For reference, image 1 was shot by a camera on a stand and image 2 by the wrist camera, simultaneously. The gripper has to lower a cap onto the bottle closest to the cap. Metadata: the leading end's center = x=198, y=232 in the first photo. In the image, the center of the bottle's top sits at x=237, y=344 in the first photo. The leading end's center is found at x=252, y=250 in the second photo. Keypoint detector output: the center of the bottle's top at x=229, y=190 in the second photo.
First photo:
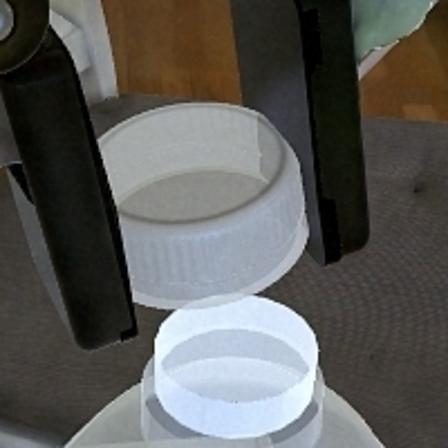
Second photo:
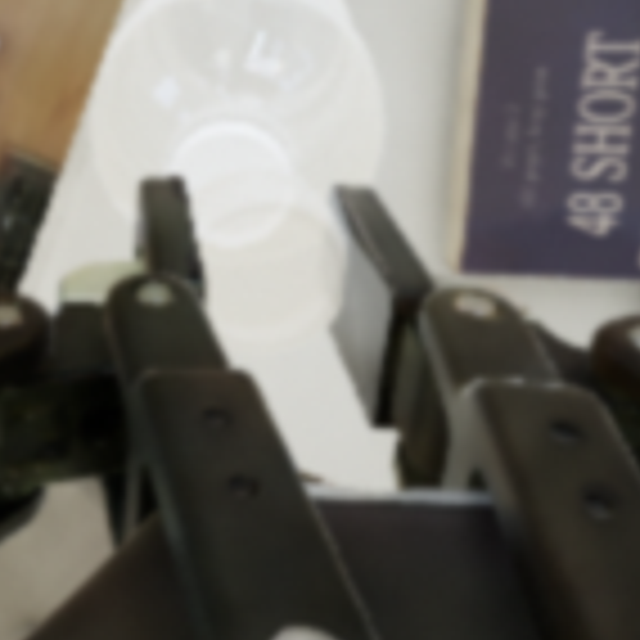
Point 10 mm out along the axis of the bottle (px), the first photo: x=240, y=285
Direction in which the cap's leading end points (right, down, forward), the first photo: [0.03, 0.77, 0.64]
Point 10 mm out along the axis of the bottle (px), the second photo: x=227, y=210
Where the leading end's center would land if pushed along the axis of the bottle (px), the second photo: x=253, y=212
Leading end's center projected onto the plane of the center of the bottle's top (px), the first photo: x=195, y=335
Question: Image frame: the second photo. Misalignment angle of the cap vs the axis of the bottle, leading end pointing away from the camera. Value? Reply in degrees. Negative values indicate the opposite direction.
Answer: 0.9
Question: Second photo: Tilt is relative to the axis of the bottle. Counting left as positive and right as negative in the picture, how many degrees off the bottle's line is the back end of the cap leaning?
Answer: -9.6°
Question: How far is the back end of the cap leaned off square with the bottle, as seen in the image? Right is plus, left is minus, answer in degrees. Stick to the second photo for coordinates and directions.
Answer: 9.6°
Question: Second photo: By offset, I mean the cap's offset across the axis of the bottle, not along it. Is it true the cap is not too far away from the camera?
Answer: No
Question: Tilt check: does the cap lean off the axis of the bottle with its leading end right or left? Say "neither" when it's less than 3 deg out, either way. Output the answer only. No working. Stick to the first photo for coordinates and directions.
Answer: Right
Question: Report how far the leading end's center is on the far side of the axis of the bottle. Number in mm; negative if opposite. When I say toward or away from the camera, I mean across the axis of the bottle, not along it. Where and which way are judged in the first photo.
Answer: 1.4
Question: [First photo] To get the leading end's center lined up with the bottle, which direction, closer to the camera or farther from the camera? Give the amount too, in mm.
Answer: 1.4 mm closer
